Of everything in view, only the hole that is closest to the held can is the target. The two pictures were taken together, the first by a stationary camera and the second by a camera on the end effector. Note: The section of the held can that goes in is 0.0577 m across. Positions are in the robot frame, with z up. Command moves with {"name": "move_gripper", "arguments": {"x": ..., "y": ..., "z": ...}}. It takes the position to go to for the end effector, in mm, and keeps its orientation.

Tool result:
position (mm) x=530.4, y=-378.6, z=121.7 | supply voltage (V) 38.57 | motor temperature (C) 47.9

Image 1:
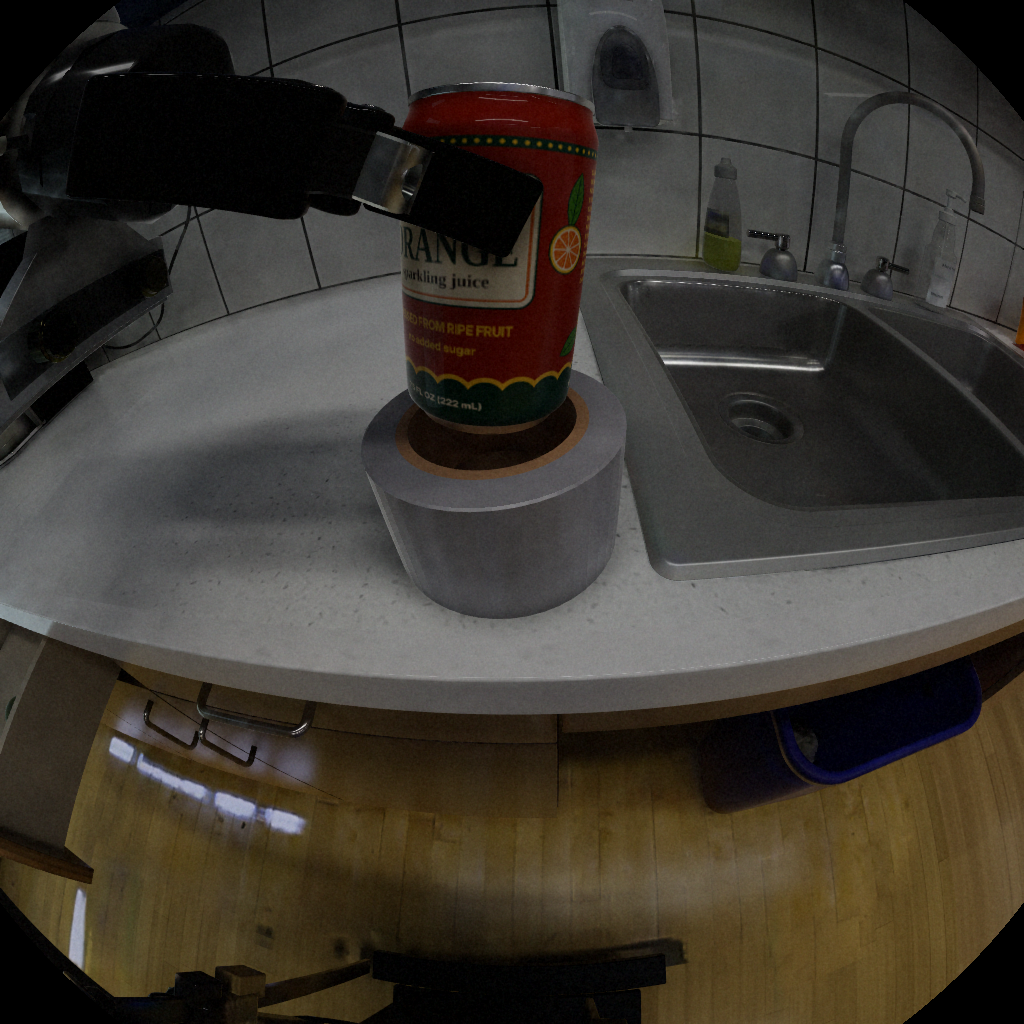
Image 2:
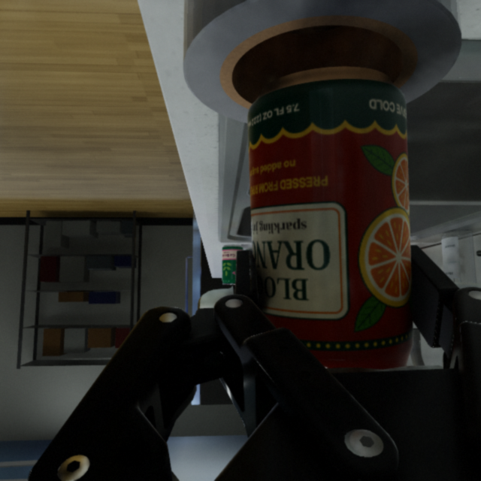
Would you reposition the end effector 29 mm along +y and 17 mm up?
{"name": "move_gripper", "arguments": {"x": 530.4, "y": -349.6, "z": 138.7}}
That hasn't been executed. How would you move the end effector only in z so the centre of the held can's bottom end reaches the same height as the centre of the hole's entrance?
{"name": "move_gripper", "arguments": {"x": 530.4, "y": -378.6, "z": 116.3}}
